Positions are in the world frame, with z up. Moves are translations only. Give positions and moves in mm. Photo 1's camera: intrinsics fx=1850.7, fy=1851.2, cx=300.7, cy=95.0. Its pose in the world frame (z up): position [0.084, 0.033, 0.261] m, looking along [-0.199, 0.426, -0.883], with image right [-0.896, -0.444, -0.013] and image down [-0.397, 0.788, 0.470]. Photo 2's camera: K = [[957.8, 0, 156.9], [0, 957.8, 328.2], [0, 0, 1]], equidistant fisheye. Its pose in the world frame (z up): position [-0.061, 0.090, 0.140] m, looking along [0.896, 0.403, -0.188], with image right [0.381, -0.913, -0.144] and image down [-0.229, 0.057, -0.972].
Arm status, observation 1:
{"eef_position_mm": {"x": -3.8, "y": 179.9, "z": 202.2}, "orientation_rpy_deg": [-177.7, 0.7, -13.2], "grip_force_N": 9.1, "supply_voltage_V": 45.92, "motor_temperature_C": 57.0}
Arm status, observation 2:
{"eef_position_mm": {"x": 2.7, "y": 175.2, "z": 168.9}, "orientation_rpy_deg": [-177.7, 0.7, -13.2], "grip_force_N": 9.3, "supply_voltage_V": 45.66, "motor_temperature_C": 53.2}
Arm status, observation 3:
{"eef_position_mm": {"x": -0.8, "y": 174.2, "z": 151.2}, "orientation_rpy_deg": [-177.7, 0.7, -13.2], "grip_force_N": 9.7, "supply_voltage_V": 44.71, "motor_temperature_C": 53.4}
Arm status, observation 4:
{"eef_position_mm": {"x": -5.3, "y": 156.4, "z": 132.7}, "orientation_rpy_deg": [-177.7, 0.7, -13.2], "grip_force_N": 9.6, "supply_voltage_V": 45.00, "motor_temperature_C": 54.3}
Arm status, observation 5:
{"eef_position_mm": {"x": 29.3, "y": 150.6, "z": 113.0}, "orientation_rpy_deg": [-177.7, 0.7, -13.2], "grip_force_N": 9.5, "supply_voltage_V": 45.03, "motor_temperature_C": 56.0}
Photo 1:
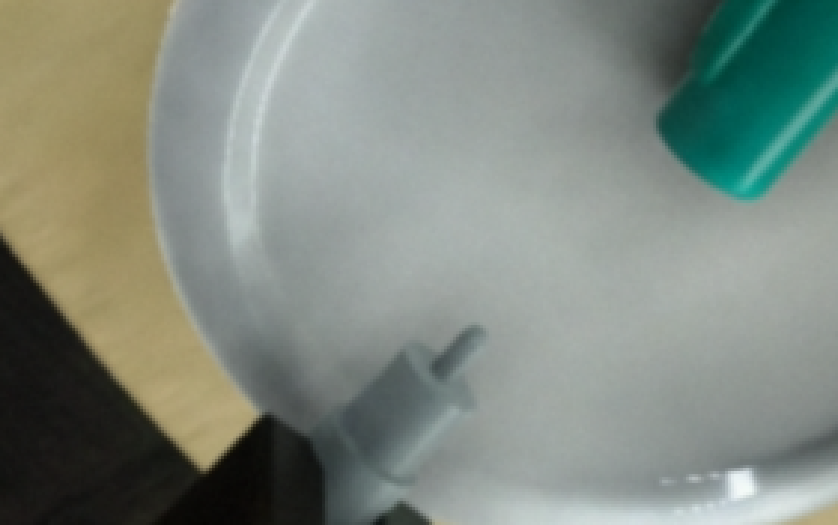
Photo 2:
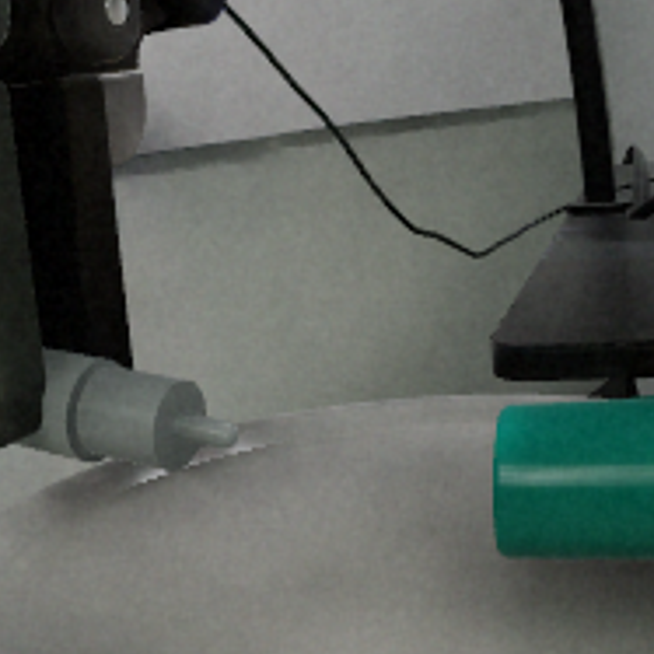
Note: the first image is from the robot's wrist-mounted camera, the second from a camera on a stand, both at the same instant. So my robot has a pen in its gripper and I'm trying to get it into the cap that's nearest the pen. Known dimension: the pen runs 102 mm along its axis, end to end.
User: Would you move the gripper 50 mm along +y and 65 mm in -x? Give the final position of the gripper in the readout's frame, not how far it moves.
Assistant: {"x": -35.7, "y": 200.6, "z": 113.0}

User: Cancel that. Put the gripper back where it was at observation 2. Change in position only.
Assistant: {"x": -26.6, "y": 24.6, "z": 55.9}

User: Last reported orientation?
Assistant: [-177.7, 0.7, -13.2]
